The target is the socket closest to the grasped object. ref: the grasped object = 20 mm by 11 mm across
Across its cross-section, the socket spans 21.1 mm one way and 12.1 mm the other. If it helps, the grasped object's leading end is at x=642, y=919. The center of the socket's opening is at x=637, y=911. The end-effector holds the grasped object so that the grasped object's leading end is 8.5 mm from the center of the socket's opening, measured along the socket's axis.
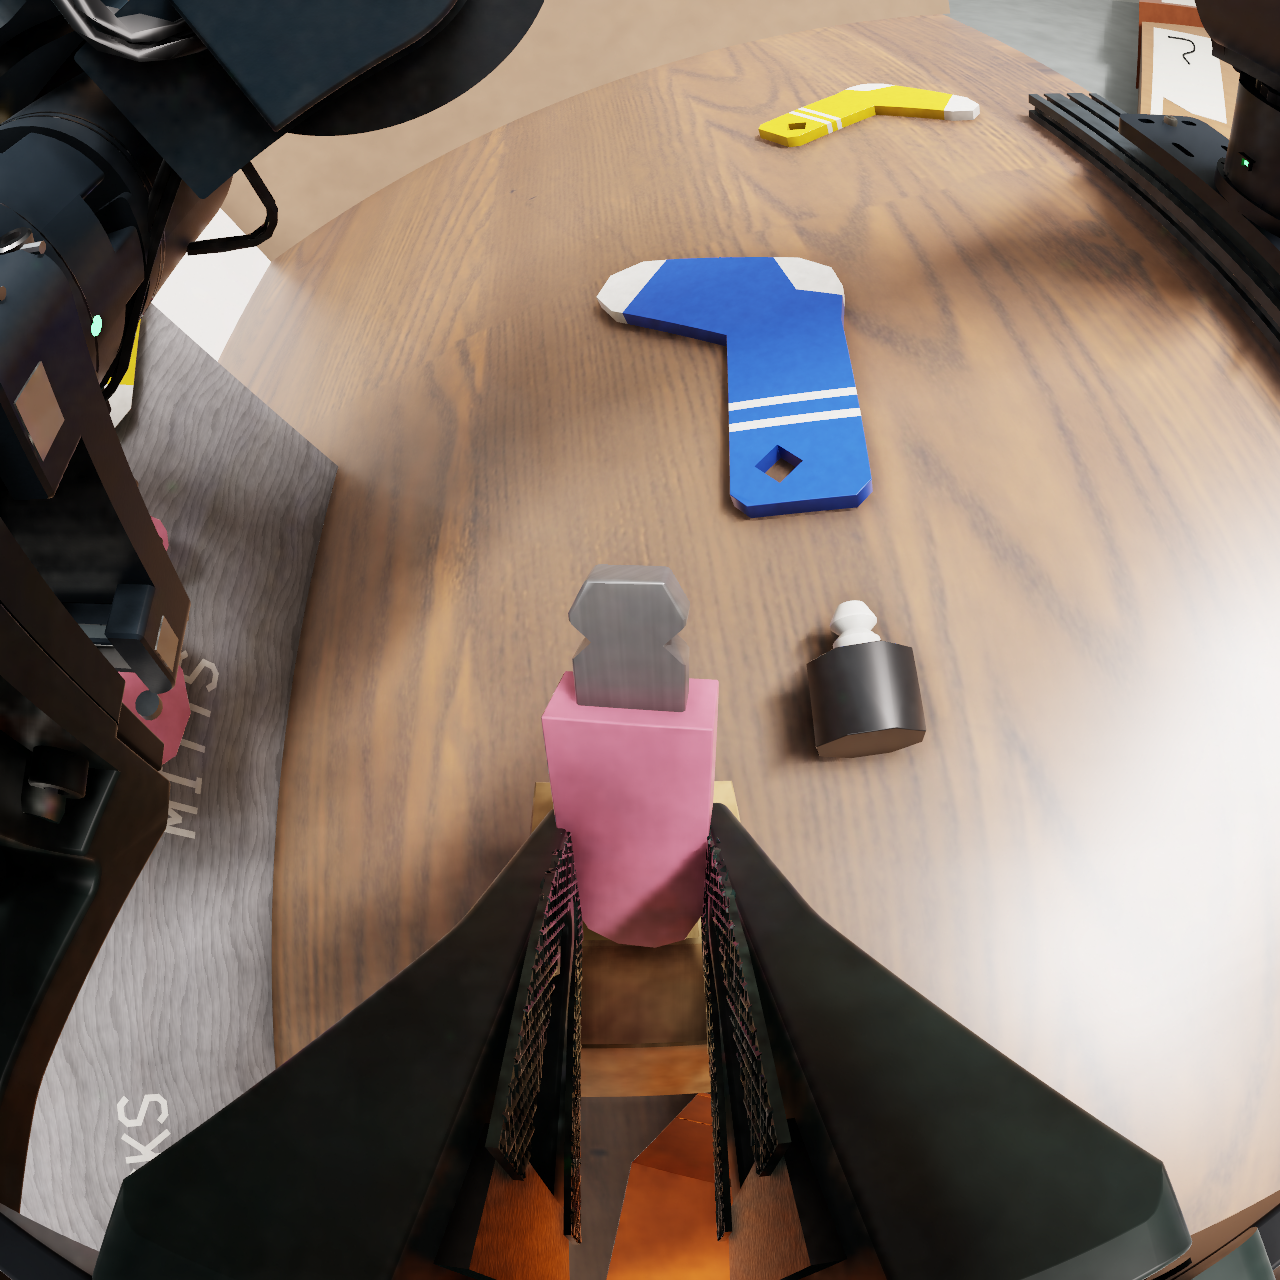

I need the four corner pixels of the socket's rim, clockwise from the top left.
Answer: x=578, y=884, x=692, y=882, x=699, y=937, x=577, y=940
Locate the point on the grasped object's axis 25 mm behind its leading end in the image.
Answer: x=637, y=808
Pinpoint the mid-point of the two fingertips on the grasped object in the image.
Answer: x=639, y=836
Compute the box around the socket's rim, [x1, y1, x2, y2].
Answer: [577, 882, 699, 940]
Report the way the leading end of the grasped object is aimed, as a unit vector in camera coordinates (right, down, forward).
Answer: [0.03, 0.89, 0.46]
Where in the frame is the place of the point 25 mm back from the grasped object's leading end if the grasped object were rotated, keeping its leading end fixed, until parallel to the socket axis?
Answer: x=648, y=822
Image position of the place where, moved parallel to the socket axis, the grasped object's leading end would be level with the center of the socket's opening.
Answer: x=640, y=944
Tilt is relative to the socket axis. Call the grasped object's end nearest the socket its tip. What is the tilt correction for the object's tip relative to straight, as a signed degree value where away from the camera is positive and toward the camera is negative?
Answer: +6°
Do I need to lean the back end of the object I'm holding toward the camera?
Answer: Yes.
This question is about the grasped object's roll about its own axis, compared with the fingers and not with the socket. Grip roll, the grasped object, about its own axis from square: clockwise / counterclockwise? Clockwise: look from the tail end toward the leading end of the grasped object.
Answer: Clockwise
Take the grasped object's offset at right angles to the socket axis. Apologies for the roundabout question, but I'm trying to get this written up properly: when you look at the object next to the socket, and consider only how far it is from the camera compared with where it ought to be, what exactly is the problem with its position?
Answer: It's too close to the camera
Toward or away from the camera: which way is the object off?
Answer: Toward the camera
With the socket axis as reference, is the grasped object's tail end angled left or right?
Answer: Left
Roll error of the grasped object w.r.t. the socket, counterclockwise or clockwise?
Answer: Clockwise
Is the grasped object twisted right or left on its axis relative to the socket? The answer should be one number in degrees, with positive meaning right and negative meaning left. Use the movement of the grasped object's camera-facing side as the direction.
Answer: -12
